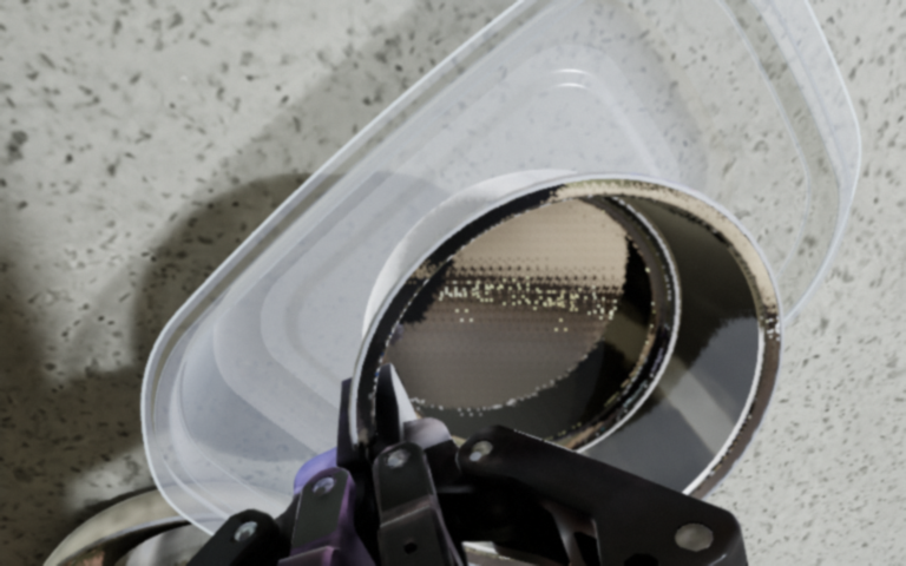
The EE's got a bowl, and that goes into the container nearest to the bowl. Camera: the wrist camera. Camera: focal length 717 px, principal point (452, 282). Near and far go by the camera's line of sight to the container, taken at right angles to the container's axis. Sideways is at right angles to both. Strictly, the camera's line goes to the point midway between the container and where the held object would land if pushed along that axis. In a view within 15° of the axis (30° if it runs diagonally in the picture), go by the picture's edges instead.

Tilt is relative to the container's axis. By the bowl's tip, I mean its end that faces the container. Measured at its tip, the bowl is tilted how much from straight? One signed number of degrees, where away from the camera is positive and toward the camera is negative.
+6°
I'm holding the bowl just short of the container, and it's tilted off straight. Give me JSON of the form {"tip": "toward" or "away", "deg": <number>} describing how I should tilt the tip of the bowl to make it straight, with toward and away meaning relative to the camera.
{"tip": "toward", "deg": 6}
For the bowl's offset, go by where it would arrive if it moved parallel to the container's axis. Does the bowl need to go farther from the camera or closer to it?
Farther from the camera, by 9 mm.
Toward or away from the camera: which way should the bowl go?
Away from the camera
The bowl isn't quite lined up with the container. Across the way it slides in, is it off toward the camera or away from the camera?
toward
